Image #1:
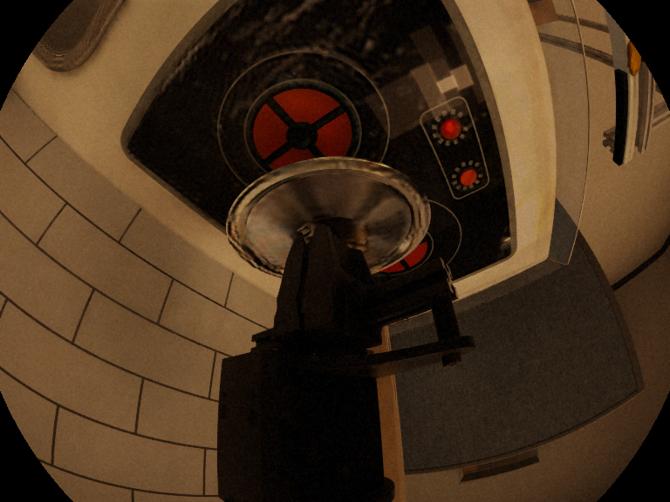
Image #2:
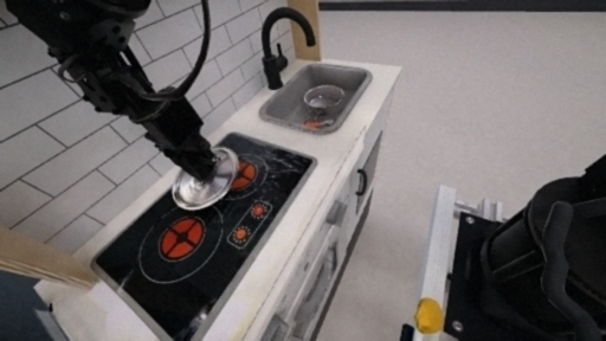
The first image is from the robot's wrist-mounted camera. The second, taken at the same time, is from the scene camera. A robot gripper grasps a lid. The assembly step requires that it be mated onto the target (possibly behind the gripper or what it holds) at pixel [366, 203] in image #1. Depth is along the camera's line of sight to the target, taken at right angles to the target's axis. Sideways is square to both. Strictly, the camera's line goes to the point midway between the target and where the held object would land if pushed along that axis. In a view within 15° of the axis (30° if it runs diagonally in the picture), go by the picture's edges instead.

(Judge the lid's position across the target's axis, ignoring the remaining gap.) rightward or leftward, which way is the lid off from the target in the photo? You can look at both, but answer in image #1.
leftward
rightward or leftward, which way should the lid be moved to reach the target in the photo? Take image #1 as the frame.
rightward
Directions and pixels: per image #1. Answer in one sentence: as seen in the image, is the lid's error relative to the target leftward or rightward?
Its error is leftward.
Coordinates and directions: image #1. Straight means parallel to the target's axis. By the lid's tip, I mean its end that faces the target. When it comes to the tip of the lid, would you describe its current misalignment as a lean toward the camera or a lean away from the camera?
Toward
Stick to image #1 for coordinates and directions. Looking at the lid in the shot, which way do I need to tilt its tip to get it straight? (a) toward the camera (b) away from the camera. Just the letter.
b
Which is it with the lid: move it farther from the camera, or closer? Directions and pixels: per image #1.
Move it farther from the camera, 11.0 mm.
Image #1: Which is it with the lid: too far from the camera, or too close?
Too close to the camera, 11.0 mm.
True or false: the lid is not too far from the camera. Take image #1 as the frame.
True
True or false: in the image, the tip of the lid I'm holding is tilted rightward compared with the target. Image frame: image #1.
False
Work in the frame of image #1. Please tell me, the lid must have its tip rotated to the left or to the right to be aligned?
To the right.
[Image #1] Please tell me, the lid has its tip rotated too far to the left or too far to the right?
Too far to the left.
